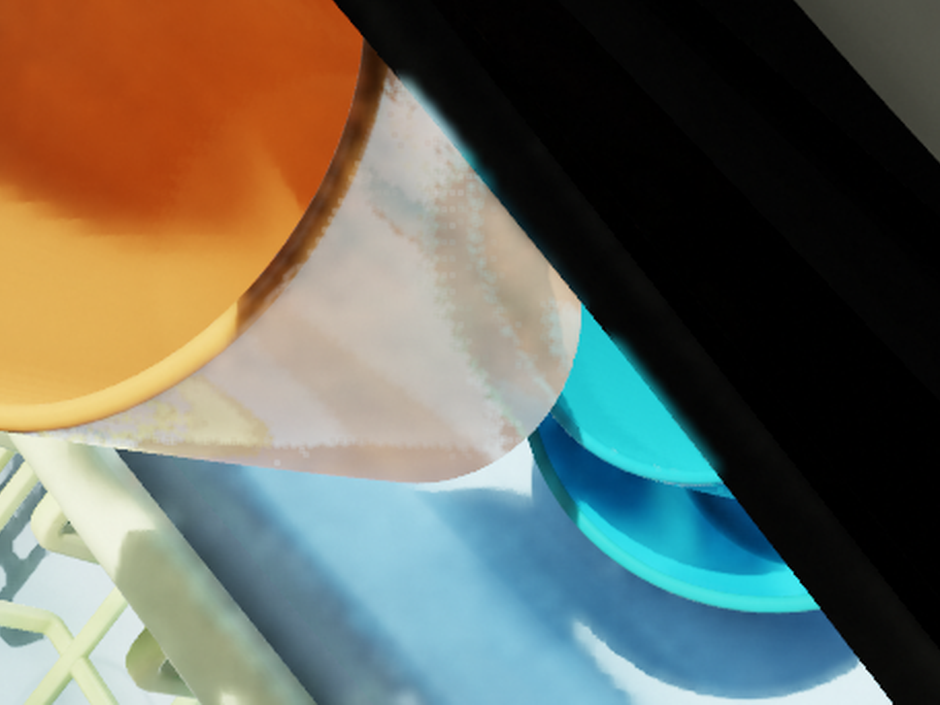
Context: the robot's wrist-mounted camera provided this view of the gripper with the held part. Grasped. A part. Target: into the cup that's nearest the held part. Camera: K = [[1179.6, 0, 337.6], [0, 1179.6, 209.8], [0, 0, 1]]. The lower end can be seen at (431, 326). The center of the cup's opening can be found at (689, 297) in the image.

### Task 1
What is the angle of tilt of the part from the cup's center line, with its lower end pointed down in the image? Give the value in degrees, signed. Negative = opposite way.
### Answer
-1
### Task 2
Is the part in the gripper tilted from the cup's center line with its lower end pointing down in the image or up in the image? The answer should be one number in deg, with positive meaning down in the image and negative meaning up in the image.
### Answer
-1
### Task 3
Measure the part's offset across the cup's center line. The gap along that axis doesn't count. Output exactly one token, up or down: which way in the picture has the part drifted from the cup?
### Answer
down
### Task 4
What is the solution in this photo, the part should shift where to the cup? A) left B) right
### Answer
B
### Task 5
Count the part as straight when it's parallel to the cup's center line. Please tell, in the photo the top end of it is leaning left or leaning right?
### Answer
right
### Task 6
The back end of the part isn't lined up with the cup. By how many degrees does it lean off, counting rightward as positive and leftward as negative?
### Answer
+2°
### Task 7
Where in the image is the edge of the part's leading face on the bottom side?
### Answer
(437, 485)
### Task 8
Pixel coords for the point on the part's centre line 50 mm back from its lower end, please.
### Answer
(105, 108)
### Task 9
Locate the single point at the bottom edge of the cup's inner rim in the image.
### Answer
(711, 469)
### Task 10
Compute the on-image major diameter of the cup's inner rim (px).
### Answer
348 px
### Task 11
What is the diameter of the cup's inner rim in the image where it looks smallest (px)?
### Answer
321 px
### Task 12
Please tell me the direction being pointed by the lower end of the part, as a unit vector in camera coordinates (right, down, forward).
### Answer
[0.47, 0.35, 0.81]
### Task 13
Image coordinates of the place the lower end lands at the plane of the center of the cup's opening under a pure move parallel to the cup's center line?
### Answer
(541, 394)
